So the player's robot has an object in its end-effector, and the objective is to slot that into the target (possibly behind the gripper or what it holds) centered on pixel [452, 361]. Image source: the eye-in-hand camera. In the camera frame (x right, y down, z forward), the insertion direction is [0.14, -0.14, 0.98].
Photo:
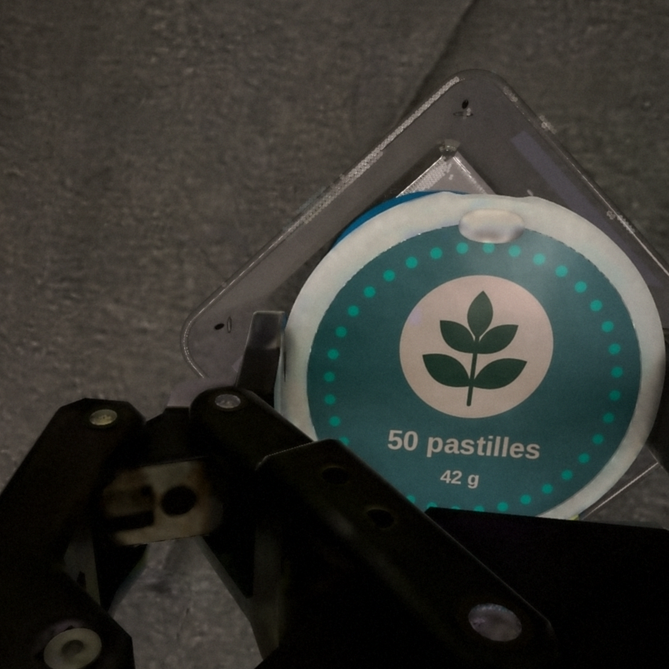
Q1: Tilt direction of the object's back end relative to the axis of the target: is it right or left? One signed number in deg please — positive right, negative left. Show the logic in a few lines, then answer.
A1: Leading end at [466, 376]
10 mm back along its center line: [475, 395]
If it were straight, that would be at [471, 388]
The difference has a component of 4.2 px right
At about 5.26 px/mm, that's 4.2 / 5.26 = 0.8 mm
Its back end leans asin(0.8 / 10) = 5° that way, so its leading end points left
Answer: 5
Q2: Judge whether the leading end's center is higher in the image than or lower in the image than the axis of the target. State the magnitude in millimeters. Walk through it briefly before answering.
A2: Leading end at [466, 376], target at [452, 361]
Gap along the axis ≈ 20.1 mm
Pushed straight in, it lands at [457, 355]
Its miss has a component of 5.7 px up in the image
Scale that way ≈ 4.18 px/mm
Offset = 5.7 / 4.18 = 1.4 mm
Answer: 1.4 mm higher
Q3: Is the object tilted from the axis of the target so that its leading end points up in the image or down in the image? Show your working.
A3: Leading end at [466, 376]
10 mm back along its center line: [475, 395]
If it were straight, that would be at [471, 388]
The difference has a component of 7.1 px down in the image
At about 5.0 px/mm, that's 7.1 / 5.0 = 1.4 mm
Its back end leans asin(1.4 / 10) = 8° that way, so its leading end points up in the image
Answer: up
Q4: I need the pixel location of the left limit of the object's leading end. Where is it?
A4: [279, 375]
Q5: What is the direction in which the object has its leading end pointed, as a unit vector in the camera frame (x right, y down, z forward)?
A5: [0.06, -0.28, 0.96]
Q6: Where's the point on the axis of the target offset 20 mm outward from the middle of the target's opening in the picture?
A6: [460, 382]
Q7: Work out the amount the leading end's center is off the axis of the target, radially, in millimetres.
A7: 1.8
